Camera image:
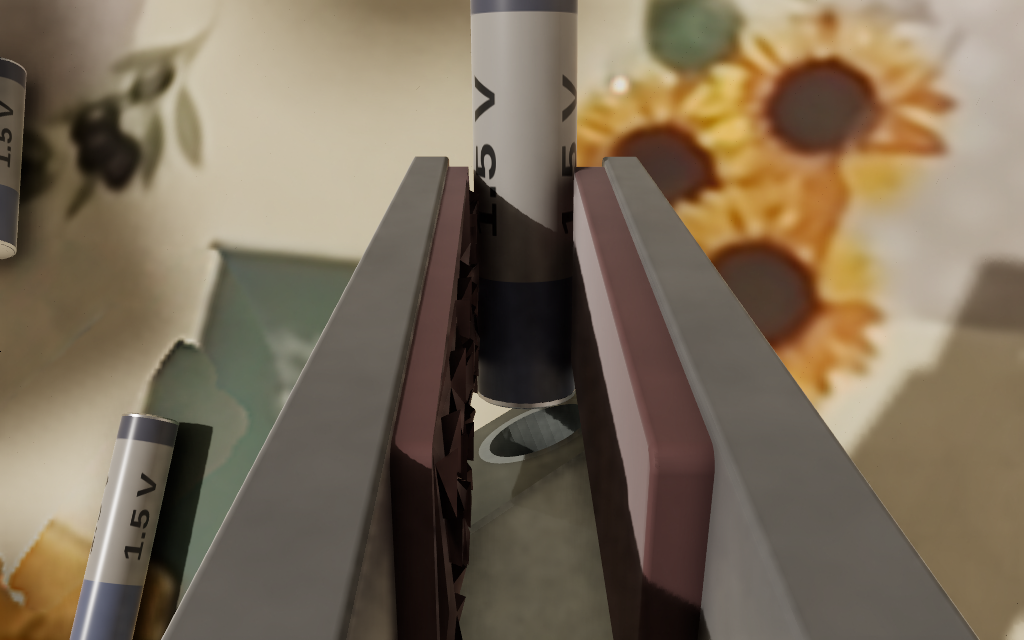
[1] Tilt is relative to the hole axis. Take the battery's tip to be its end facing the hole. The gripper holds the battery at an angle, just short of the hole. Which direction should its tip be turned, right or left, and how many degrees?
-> Right, 21 degrees
